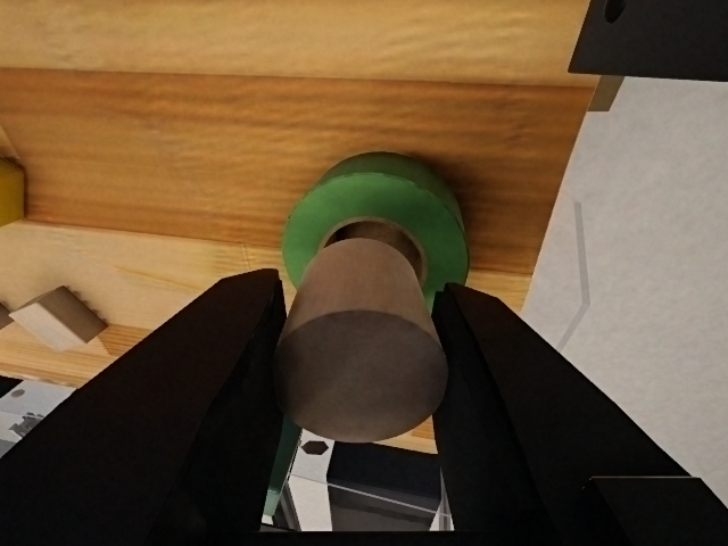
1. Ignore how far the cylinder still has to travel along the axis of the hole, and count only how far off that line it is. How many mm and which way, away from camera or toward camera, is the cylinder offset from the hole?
4.0 mm toward the camera.

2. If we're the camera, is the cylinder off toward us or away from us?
toward us

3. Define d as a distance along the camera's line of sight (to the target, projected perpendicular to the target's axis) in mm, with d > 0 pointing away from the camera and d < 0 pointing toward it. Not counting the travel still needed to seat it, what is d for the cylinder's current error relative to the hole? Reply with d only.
-4.0

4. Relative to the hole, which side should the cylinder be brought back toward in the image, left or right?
Right

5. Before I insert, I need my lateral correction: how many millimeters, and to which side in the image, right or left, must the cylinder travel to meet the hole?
1.1 mm, right

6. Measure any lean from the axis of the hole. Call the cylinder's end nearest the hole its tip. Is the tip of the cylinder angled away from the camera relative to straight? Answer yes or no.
yes

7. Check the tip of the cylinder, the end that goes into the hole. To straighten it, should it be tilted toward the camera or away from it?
Toward the camera

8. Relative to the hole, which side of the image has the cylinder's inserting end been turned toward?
Left

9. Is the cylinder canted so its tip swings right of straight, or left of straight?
Left
